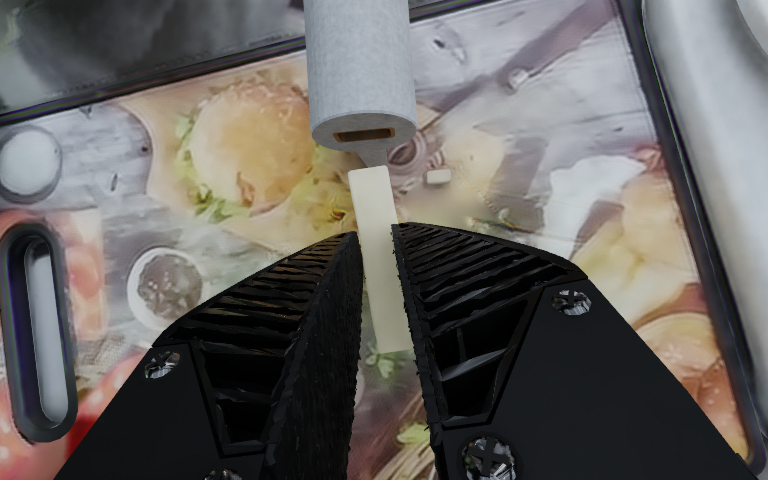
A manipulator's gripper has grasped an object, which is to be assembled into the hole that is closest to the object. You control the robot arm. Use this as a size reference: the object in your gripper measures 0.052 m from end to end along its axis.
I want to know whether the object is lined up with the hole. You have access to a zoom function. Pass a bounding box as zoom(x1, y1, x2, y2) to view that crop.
zoom(250, 110, 520, 380)
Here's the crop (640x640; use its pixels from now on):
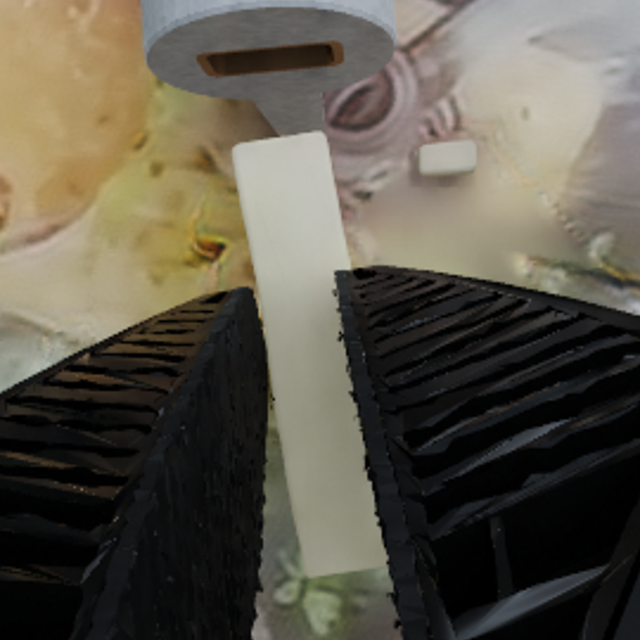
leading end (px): (278, 138)
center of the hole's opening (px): (271, 60)
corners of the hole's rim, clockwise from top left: (204, 55), (331, 42), (335, 64), (217, 75)
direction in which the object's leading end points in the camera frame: [-0.17, -0.99, 0.04]
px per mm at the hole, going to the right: 8.4
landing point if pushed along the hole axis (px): (273, 65)
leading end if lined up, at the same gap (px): (276, 134)
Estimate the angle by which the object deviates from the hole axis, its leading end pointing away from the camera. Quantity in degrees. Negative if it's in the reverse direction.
-2
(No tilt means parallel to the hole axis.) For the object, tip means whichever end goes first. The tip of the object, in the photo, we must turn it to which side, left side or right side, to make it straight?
right
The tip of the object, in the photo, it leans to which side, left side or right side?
left
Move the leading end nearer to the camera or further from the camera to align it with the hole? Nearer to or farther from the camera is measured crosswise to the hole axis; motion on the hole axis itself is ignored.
nearer
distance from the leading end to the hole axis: 1.9 mm
